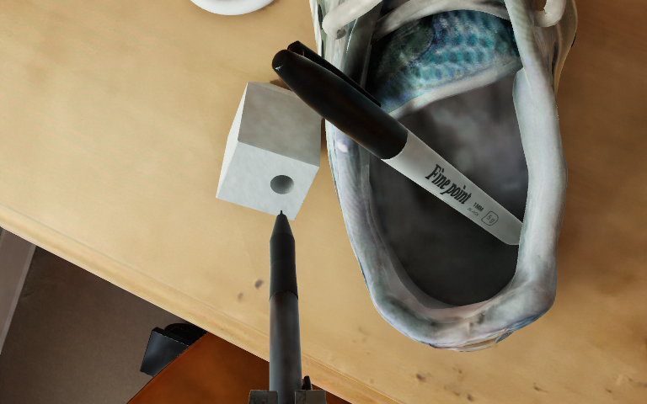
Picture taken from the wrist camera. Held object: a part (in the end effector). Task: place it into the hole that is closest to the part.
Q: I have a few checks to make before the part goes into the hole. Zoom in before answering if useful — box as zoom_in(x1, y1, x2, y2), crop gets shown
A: zoom_in(240, 150, 360, 270)
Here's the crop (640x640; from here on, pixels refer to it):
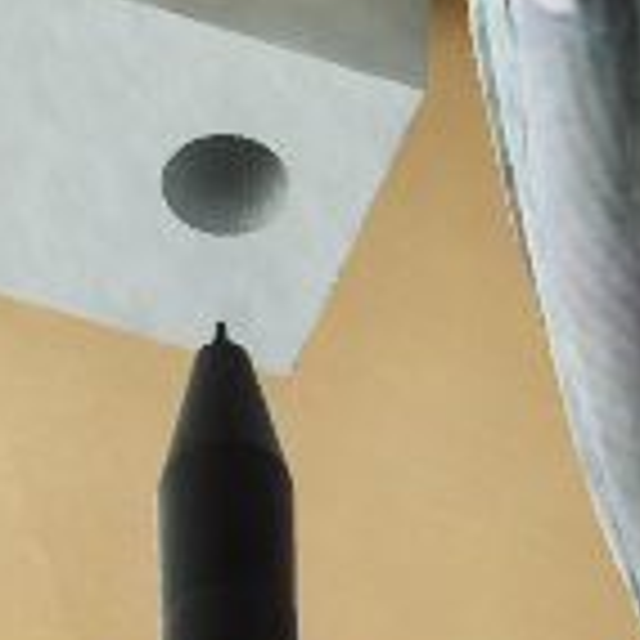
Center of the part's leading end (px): (220, 323)
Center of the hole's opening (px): (225, 185)
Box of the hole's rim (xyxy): [161, 134, 290, 236]
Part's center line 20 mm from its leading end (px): (229, 494)
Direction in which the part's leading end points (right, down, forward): [-0.08, -0.54, 0.84]
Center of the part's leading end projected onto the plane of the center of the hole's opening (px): (229, 211)
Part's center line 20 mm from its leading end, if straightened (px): (203, 518)

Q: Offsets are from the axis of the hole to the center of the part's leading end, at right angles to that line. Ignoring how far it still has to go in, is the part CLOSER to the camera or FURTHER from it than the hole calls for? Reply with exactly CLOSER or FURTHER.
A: FURTHER

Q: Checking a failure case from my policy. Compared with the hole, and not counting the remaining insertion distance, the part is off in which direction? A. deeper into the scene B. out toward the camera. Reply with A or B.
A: A

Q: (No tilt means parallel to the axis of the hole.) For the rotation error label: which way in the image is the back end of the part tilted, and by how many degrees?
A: Right, 4°

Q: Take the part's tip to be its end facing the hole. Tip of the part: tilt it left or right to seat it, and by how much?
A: Right by 4°

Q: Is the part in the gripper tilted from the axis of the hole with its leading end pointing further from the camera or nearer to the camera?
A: Further

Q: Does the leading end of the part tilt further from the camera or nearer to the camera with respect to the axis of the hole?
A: Further
